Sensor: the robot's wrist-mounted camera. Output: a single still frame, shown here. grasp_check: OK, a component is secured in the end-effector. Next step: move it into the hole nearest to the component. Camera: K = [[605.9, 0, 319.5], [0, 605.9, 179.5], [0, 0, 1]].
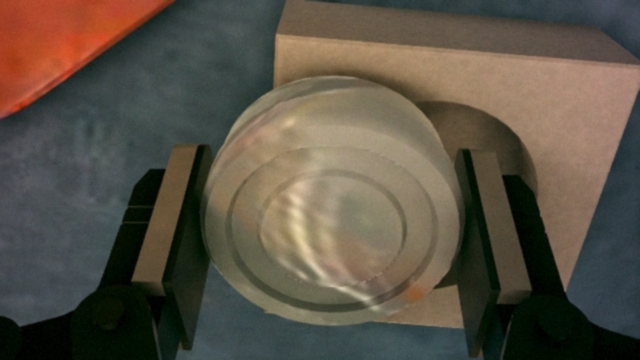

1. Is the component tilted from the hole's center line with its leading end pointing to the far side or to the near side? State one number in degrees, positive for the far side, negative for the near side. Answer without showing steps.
-4

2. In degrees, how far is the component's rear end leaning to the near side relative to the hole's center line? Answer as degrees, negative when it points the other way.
-4

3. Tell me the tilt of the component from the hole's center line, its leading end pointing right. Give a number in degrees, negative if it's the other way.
1

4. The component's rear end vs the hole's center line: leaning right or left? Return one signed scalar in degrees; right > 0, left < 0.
-1

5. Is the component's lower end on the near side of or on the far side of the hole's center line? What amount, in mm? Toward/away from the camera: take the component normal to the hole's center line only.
Near side, 13.3 mm

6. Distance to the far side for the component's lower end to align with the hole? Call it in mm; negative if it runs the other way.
13.3
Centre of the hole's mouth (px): (424, 204)
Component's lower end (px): (332, 176)
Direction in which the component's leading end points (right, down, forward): [0.03, -0.55, 0.83]
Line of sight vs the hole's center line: 33 degrees
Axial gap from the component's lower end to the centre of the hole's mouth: 4.8 mm
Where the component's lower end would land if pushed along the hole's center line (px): (333, 165)
